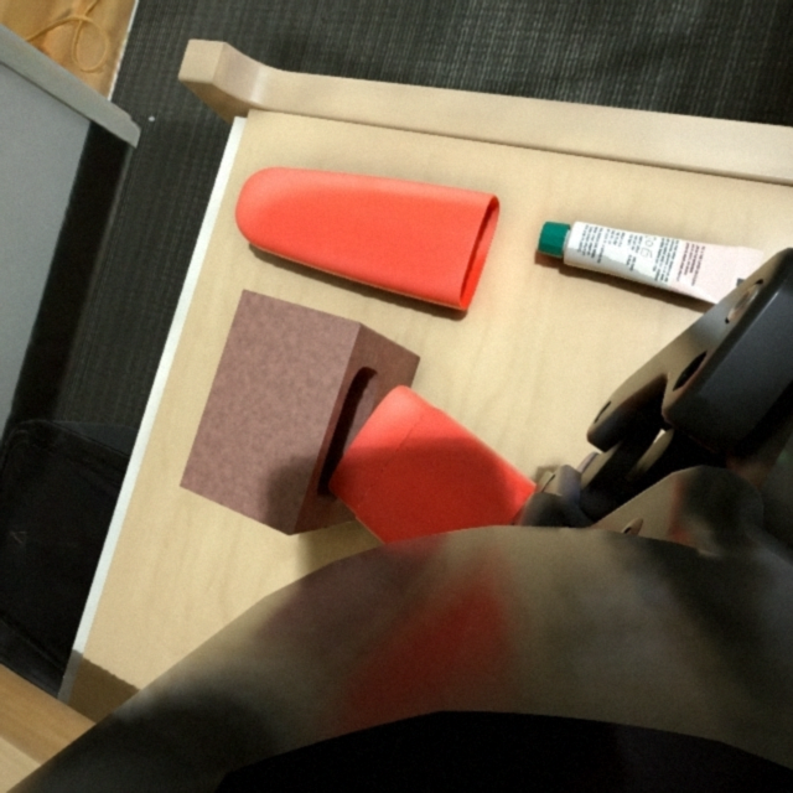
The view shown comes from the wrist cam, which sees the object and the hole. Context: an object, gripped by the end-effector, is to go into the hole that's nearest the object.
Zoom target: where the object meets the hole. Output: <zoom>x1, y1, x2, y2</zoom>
<zoom>270, 240, 590, 560</zoom>
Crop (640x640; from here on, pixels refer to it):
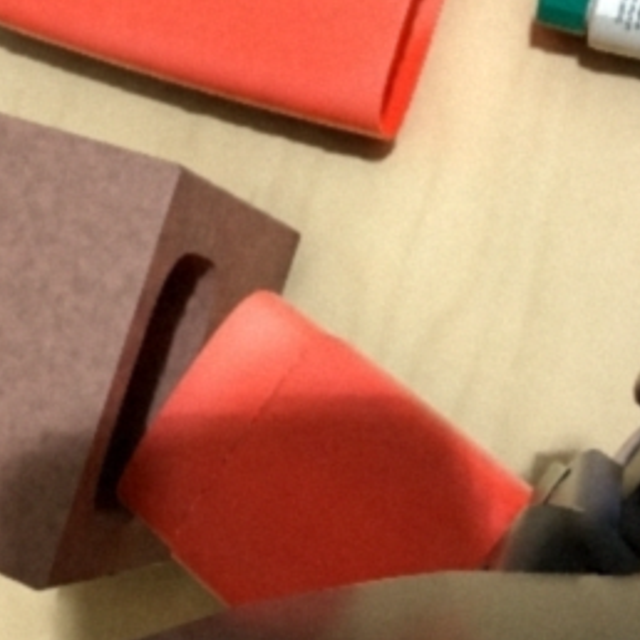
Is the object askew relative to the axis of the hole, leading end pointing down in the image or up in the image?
up
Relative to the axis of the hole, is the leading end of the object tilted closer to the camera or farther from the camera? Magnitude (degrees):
farther, 3 degrees
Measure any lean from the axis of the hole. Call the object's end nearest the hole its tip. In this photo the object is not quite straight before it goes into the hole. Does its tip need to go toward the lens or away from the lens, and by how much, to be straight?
Toward the lens, 3°
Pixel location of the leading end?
(198, 395)
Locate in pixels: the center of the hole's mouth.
(157, 391)
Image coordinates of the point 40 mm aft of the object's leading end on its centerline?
(392, 559)
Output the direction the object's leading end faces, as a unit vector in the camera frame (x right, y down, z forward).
[-0.72, -0.56, 0.41]
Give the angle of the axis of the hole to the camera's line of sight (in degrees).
66 degrees
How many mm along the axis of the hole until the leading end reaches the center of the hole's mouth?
6.8 mm
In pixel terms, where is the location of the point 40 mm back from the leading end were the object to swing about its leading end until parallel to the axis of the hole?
(437, 482)
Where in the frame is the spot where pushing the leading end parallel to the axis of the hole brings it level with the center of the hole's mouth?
(161, 382)
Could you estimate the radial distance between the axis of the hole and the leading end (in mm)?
1.5 mm
